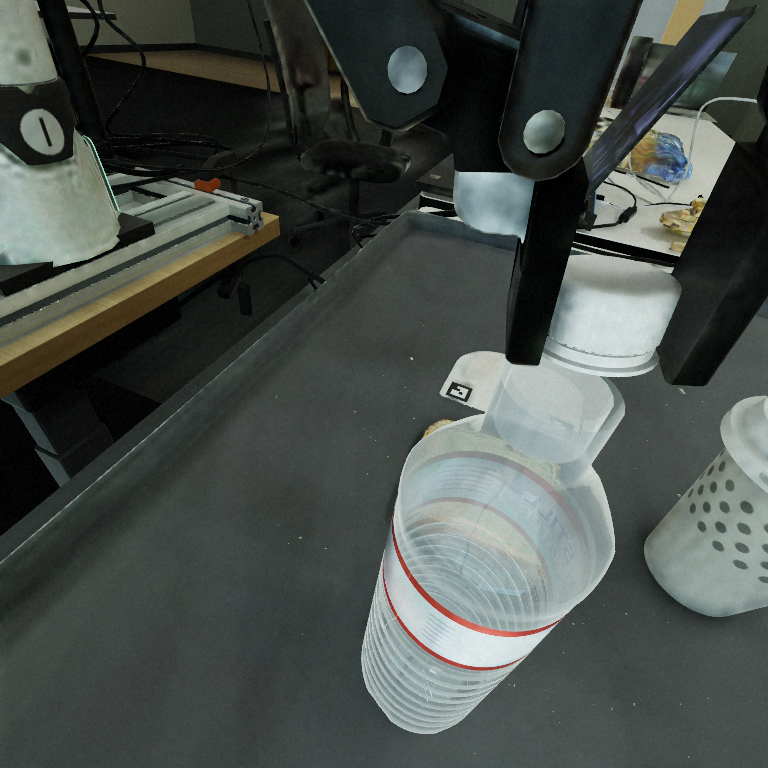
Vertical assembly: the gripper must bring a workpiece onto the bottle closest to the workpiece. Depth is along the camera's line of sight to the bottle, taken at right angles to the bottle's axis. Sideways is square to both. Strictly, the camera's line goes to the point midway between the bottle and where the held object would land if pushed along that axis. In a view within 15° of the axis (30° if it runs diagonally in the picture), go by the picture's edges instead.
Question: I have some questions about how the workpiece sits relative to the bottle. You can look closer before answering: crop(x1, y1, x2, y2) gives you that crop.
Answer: crop(480, 250, 710, 480)
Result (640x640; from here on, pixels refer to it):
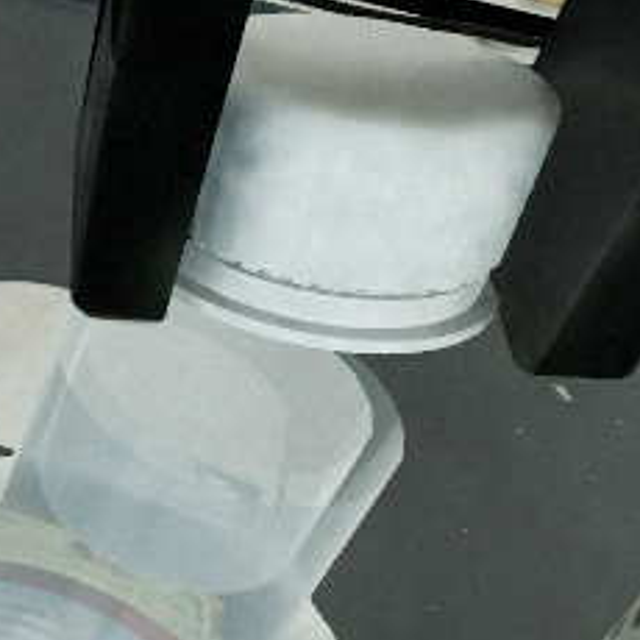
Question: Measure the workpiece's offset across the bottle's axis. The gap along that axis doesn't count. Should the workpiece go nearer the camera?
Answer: Yes
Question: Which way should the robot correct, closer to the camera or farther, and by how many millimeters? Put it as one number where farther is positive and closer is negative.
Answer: -10 mm
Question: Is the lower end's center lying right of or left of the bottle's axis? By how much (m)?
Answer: 0.001 m right
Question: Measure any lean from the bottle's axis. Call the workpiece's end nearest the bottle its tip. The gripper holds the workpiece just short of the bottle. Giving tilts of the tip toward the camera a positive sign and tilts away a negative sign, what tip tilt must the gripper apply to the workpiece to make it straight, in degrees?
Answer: -3°
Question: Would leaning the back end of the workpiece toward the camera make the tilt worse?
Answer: No
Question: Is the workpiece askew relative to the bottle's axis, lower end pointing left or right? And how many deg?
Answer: 8° right
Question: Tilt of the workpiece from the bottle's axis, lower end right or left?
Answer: Right
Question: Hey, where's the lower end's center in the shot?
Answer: (301, 264)
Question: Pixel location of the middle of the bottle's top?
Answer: (225, 371)
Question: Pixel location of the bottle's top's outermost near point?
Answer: (184, 451)
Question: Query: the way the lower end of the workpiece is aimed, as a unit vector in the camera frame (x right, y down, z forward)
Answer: [-0.01, 0.82, 0.57]
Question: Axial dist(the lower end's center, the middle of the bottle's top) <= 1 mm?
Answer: No
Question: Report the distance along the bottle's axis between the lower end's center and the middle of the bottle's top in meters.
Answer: 0.006 m
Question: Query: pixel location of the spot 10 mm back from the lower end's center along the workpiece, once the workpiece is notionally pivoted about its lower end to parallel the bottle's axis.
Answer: (357, 155)
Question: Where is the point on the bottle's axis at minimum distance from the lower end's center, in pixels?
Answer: (253, 314)
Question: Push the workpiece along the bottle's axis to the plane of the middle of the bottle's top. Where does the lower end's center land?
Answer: (273, 319)
